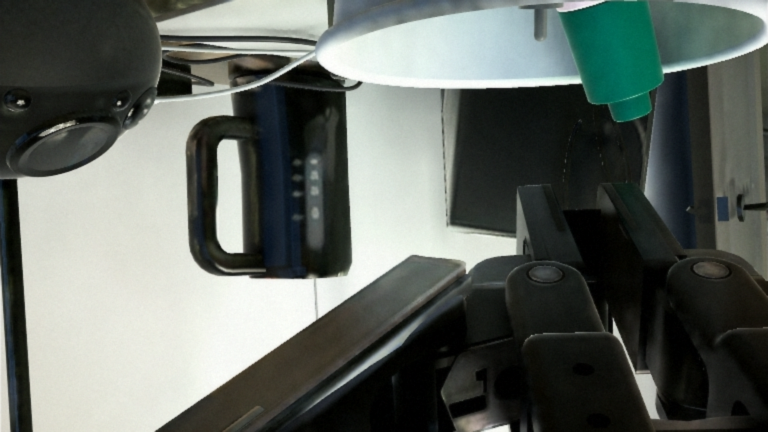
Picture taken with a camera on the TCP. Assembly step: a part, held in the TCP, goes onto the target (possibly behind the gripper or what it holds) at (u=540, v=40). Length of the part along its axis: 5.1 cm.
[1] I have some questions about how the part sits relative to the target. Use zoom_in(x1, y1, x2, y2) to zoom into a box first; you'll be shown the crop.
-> zoom_in(410, 0, 690, 280)
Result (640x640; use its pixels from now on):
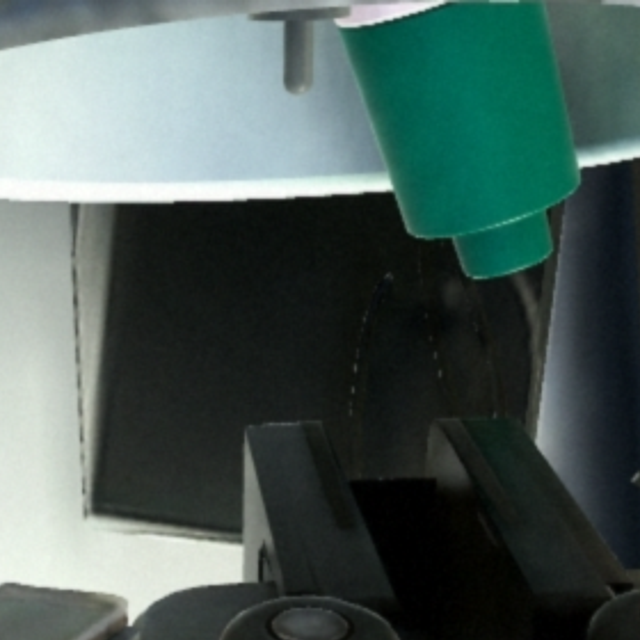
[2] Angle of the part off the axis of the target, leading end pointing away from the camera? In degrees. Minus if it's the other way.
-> 3
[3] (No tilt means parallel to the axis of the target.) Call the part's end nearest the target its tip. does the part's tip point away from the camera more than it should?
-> yes
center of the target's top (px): x=299, y=93
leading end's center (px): x=372, y=482
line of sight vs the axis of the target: 79°
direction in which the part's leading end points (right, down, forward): [-0.03, -1.00, 0.04]
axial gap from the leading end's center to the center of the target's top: 34.9 mm
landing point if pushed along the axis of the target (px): x=354, y=89
